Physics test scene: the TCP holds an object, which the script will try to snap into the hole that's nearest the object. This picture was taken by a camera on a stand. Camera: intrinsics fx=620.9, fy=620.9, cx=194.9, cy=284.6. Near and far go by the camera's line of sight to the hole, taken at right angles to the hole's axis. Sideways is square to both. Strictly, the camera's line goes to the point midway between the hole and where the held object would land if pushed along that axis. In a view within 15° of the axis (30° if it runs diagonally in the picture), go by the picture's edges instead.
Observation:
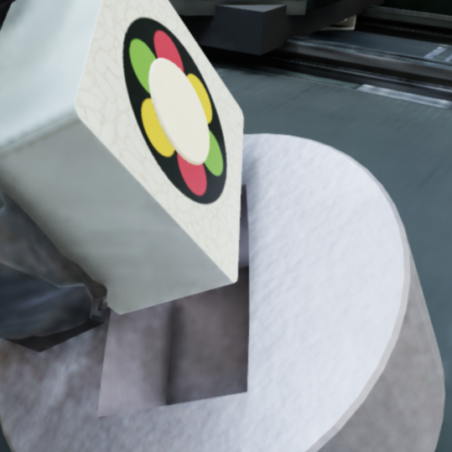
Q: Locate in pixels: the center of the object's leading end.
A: (186, 210)
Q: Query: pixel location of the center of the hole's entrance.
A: (177, 291)
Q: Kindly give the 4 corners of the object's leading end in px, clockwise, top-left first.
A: (148, 153), (243, 113), (237, 286), (122, 318)
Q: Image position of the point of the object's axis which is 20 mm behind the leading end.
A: (116, 132)
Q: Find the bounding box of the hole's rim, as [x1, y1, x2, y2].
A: [94, 183, 250, 417]
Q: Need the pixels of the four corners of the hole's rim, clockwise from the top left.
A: (124, 219), (248, 183), (250, 391), (94, 417)
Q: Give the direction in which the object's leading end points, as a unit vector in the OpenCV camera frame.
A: [0.52, 0.51, 0.69]
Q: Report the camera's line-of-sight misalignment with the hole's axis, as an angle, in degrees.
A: 45
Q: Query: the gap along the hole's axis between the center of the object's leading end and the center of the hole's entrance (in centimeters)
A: 0.49
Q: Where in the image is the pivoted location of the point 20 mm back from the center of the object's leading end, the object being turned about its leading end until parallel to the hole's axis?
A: (129, 124)
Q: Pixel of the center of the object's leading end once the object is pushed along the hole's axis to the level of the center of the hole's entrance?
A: (198, 228)
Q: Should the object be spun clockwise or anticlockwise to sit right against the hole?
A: anticlockwise
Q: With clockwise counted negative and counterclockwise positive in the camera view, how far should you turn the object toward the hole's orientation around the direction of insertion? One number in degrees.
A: +3°
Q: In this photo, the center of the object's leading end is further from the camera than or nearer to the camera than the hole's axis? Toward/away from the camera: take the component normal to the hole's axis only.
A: Further
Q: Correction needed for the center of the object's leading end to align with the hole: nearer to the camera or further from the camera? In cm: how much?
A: 0.99 cm nearer
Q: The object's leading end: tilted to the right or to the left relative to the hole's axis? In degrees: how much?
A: 6 deg right
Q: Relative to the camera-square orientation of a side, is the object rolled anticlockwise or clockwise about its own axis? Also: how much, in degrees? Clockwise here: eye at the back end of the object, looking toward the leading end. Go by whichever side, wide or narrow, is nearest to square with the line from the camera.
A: 34 deg clockwise
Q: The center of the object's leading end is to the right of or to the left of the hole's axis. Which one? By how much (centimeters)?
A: 0.94 cm right
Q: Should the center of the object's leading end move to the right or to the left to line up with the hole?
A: Left
